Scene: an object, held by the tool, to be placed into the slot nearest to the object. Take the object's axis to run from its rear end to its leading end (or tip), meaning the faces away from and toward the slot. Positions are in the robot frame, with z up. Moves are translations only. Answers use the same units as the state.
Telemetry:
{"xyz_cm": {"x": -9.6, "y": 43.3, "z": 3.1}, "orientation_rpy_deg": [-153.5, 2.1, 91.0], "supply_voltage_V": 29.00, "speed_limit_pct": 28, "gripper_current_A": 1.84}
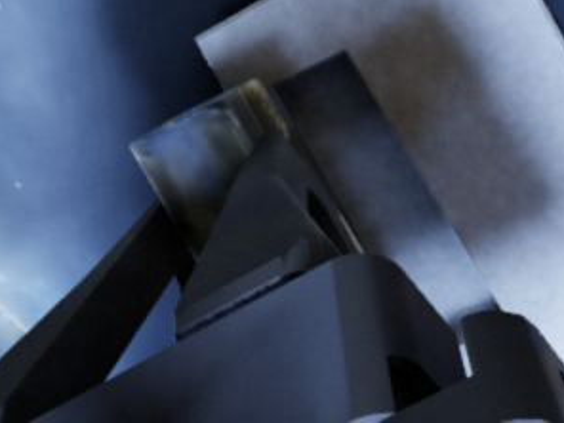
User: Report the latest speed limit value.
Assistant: 28%
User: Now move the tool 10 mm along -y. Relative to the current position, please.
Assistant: {"x": 0.0, "y": -1.0, "z": 0.0}
